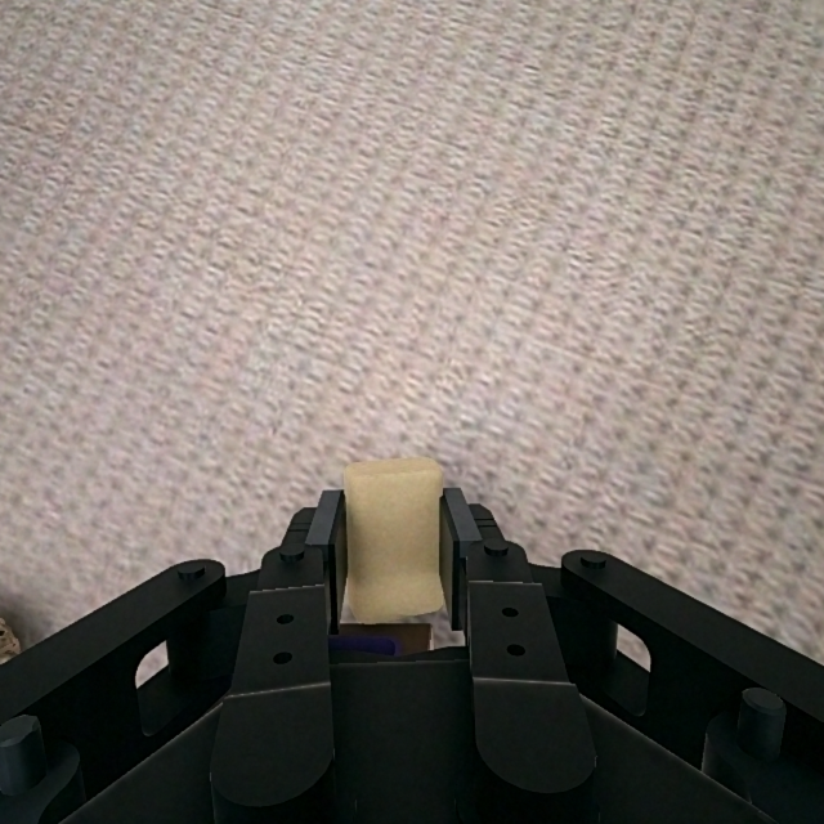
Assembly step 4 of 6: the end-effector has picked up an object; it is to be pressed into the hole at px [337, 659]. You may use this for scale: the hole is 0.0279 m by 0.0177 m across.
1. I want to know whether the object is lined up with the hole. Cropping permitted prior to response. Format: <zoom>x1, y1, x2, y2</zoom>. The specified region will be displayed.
<zoom>180, 430, 530, 780</zoom>
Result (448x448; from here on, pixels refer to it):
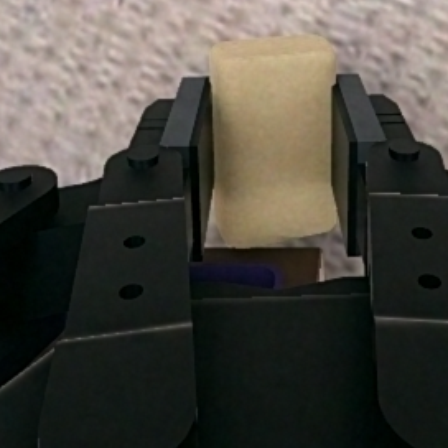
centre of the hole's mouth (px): (200,293)
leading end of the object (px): (274,225)
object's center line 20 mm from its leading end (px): (274,141)
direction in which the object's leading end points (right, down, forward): [0.00, 0.98, 0.22]
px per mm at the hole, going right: 5.3

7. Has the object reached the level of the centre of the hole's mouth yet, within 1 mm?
yes
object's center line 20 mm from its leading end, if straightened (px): (268,141)
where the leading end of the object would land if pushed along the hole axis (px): (275,228)

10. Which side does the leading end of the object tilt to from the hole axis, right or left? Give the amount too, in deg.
3.2 degrees left

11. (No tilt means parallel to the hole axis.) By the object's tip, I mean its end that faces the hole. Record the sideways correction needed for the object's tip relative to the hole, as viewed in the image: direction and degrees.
Right, 3.2°

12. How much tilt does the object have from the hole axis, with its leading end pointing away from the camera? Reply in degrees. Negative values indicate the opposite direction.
+1.6

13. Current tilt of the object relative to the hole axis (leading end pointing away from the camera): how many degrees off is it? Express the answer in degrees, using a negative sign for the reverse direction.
+1.6

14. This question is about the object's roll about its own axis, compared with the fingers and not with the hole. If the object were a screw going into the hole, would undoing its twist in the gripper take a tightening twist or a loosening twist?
It would take a tightening twist of 14.9 degrees.

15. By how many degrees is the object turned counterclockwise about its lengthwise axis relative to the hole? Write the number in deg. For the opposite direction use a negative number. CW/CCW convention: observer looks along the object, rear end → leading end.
+23.1

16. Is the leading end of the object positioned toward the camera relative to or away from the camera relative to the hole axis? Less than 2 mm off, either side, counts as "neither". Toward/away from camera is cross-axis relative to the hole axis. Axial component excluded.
away

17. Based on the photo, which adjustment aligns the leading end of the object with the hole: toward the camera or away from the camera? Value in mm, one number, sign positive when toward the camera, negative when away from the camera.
+20

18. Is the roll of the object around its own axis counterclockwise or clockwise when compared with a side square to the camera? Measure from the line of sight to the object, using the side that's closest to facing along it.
counterclockwise
